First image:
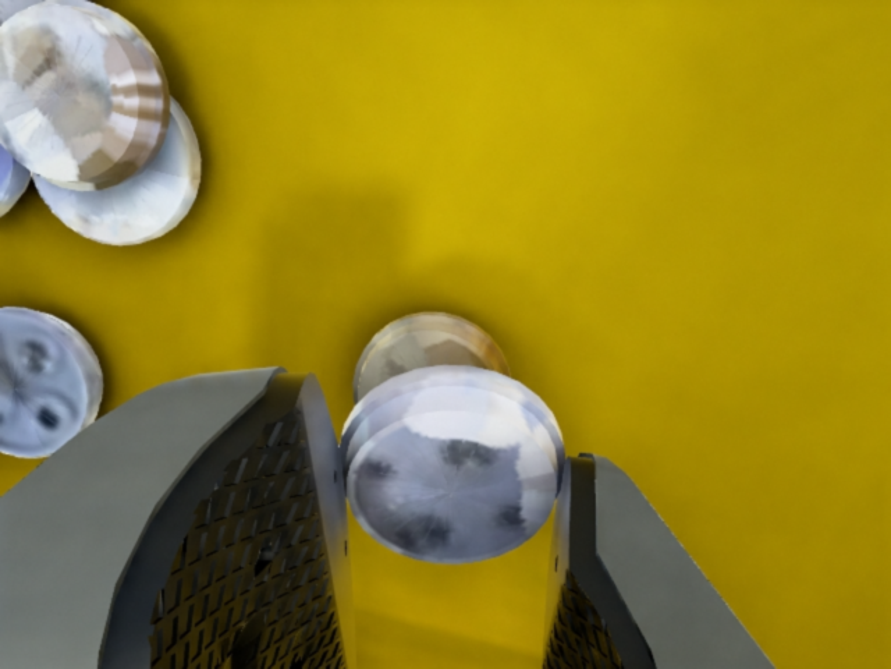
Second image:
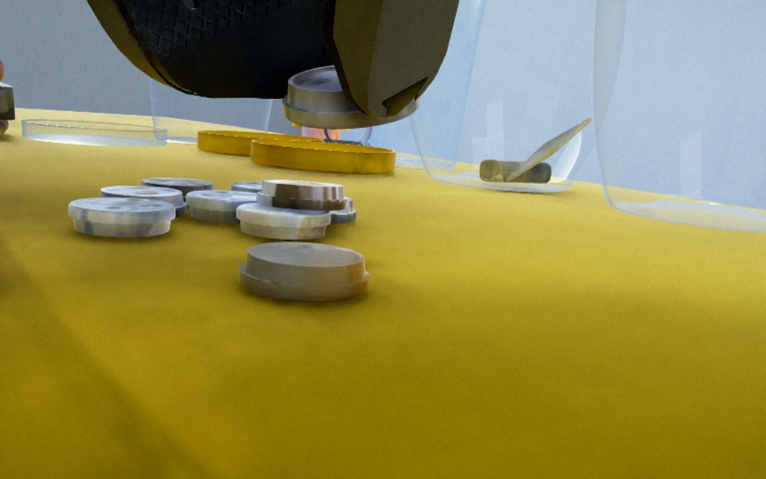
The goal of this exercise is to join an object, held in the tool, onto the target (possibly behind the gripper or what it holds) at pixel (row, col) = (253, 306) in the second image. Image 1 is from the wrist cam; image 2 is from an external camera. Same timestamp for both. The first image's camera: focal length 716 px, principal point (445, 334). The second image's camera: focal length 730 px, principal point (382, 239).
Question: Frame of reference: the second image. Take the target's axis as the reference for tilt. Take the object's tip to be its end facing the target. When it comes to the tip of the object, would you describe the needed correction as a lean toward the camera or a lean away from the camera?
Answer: Toward
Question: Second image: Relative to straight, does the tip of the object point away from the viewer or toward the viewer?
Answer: away
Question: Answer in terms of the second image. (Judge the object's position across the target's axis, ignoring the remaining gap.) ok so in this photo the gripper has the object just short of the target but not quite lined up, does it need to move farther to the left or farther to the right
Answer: farther to the left
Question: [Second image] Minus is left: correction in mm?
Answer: -7.1 mm
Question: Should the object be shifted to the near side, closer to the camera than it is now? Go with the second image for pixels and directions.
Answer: No
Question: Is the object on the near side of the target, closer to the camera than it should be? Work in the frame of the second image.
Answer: Yes
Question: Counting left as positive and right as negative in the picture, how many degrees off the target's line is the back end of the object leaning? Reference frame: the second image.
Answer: 9°
